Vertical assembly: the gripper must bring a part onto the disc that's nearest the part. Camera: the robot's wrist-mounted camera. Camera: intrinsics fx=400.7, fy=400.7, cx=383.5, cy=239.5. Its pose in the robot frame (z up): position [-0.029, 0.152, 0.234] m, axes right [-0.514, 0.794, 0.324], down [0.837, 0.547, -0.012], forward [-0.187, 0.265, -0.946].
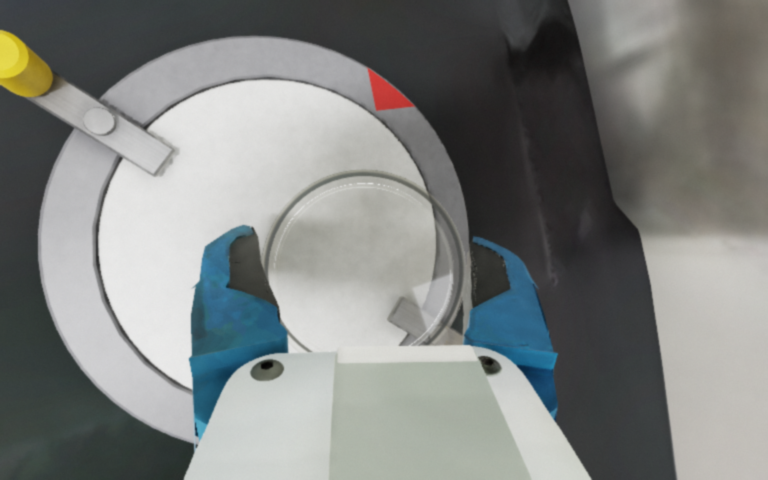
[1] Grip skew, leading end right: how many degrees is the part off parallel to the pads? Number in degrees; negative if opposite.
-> 0

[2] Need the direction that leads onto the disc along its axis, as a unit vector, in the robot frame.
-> [0.00, 0.00, -1.00]

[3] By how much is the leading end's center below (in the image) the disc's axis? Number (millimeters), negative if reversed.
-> 13.5

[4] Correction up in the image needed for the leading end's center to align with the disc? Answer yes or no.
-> yes

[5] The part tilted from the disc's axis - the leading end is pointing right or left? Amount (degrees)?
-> right, 15 degrees

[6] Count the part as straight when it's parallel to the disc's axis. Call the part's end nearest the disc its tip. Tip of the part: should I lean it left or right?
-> Left.

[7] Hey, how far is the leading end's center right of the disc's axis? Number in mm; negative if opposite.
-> 33.9

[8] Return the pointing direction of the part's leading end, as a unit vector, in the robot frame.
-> [0.00, 0.31, -0.95]

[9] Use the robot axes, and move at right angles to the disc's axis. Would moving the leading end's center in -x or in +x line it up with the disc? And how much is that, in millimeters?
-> +x, 7.1 mm

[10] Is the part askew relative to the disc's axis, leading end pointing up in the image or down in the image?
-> down

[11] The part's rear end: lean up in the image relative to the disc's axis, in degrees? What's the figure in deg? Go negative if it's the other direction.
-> 10

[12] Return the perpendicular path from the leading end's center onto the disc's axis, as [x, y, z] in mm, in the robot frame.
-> [7.1, -35.8, 0.0]

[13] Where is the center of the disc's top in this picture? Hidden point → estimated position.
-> (289, 242)

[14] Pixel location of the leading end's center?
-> (364, 269)

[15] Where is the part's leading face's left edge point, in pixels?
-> (272, 274)

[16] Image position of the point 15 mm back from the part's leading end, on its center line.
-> (365, 266)

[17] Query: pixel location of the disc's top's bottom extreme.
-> (289, 406)

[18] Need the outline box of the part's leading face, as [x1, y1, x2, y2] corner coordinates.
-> [272, 182, 454, 363]

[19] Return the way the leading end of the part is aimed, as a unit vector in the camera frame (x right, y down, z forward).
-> [-0.06, 0.18, 0.98]

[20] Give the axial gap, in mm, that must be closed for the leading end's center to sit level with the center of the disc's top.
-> Hard to tell when looking along the axis: probably 17 to 39 mm. A side view would help.

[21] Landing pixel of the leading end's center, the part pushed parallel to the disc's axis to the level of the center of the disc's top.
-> (352, 267)

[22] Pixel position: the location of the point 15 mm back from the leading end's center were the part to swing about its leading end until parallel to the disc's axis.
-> (374, 271)
